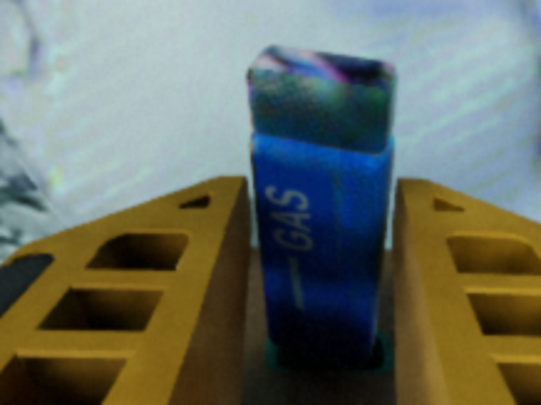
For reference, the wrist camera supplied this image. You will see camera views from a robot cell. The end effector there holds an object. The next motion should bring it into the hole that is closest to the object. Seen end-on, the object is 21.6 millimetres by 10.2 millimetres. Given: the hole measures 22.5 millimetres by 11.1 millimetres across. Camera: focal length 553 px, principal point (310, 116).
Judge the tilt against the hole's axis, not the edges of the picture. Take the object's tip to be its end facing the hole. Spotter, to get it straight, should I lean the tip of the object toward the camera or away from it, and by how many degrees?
Toward the camera, 17°
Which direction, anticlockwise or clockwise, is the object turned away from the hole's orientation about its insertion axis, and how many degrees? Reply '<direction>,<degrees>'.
clockwise,18
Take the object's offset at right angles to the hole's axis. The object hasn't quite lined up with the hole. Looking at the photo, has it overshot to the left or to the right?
It has overshot to the left.
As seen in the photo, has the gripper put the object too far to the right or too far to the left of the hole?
It has put it too far to the left.
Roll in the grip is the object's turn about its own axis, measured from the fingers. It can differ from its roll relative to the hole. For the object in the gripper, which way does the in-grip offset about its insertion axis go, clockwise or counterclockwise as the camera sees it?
clockwise
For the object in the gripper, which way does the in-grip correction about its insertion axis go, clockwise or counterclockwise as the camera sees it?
counterclockwise
